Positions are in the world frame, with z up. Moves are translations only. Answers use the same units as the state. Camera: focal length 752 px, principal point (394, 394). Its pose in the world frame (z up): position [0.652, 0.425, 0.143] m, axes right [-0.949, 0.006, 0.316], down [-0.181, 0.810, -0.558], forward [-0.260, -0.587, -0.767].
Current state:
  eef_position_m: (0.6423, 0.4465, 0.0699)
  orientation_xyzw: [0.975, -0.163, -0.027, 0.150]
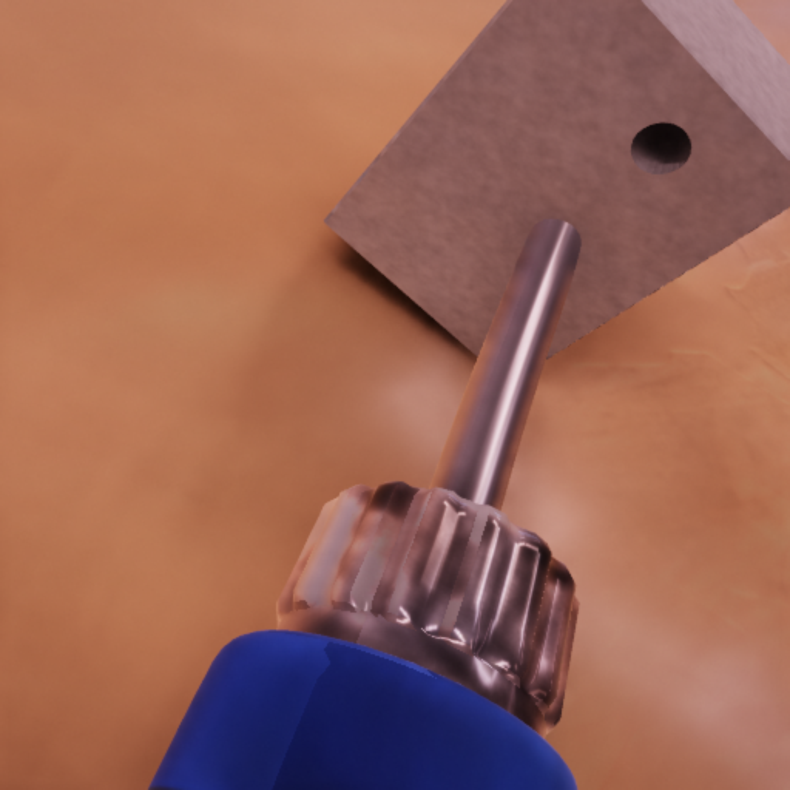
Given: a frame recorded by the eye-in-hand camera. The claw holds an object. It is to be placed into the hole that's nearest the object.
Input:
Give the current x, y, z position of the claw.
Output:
(0.6423, 0.4465, 0.0699)
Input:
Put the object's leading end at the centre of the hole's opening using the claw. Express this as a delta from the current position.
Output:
(-0.0188, -0.0212, 0.0065)
